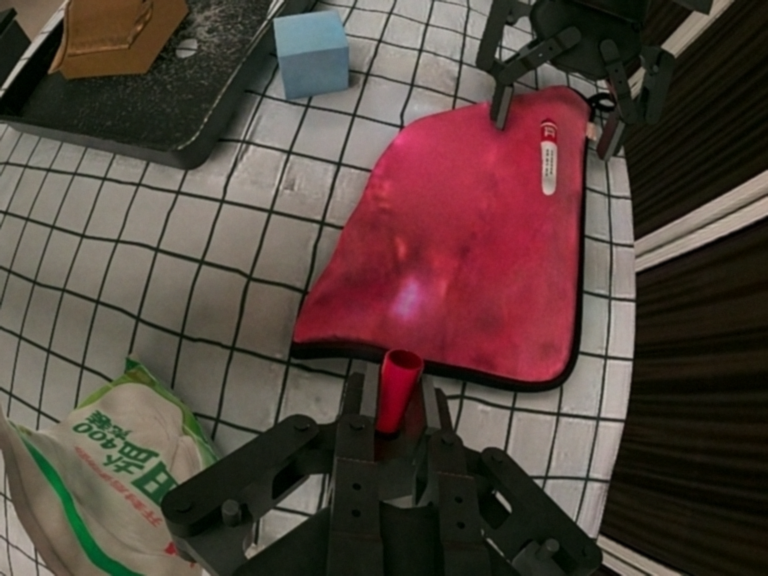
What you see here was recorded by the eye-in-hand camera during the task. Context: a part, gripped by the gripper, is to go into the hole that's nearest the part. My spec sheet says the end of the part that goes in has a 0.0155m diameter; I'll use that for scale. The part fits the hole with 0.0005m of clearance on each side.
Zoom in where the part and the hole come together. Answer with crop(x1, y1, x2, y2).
crop(290, 330, 440, 480)
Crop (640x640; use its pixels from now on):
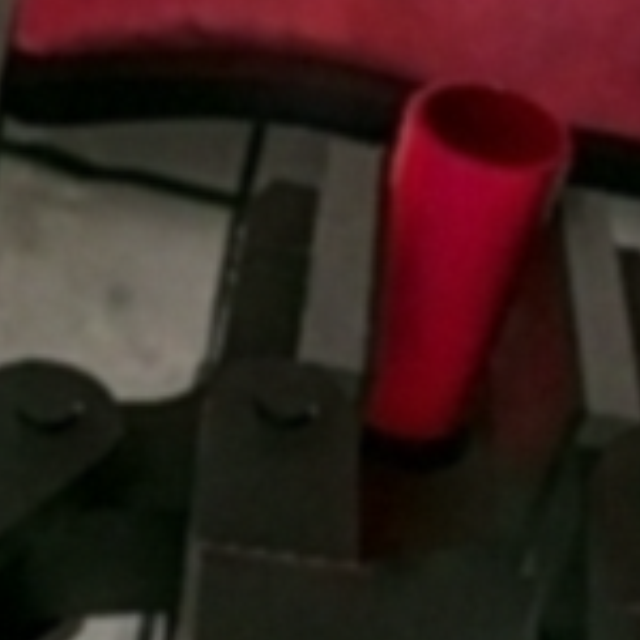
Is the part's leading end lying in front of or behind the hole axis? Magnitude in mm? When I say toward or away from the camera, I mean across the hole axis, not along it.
behind, 0.2 mm
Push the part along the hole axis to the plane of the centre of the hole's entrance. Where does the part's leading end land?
(397, 421)
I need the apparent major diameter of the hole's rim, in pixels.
151 px
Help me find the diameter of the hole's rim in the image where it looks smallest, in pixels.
84 px
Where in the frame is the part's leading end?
(404, 399)
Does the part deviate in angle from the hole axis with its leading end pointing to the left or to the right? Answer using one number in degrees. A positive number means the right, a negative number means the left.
0.5
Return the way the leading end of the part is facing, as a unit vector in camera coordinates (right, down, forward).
[-0.23, 0.90, 0.36]
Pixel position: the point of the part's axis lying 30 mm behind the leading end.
(474, 181)
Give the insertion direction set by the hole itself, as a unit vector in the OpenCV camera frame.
[-0.26, 0.93, 0.24]
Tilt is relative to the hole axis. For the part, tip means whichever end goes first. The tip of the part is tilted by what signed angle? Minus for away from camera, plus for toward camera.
-7.2°
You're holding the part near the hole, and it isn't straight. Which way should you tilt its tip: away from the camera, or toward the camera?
toward
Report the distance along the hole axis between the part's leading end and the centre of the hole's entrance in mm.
3.1 mm
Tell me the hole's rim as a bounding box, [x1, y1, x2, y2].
[325, 378, 471, 471]
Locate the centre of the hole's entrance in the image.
(399, 423)
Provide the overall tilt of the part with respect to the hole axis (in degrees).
7.2 degrees
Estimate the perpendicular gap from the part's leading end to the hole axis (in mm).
0.3 mm
